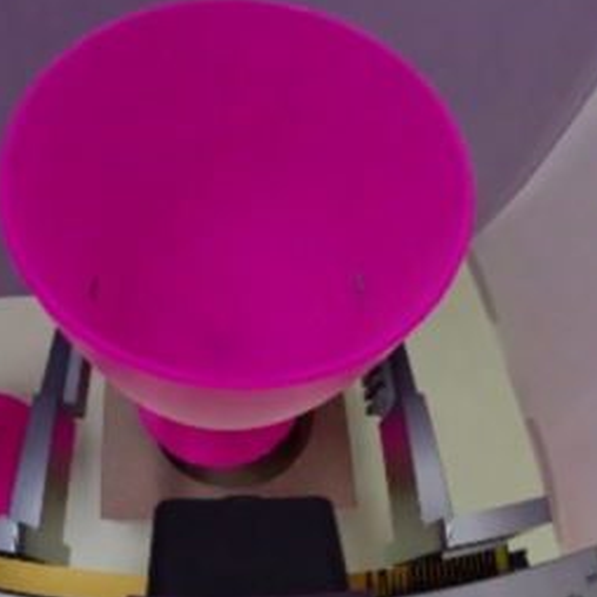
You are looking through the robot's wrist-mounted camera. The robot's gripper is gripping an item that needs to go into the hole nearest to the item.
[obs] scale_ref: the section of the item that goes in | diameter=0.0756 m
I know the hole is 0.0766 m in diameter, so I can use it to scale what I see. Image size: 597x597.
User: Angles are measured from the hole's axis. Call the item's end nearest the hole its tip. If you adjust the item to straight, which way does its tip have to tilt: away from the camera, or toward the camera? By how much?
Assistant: Toward the camera, 4.3 degrees

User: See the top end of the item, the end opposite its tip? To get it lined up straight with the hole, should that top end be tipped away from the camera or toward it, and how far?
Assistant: Away from the camera, 4.3 degrees.

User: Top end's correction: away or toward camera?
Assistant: away

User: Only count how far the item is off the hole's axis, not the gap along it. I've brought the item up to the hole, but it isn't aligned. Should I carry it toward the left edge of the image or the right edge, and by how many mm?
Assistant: The right edge, 8.0 mm

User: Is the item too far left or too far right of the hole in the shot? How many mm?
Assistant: Left, 8.0 mm

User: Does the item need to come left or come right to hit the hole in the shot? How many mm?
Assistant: Right, 8.0 mm

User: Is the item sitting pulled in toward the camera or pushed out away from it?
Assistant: Pushed out away from the camera, 6.6 mm.

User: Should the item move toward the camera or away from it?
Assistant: toward

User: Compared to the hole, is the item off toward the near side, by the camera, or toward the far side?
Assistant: Toward the far side, 6.6 mm.
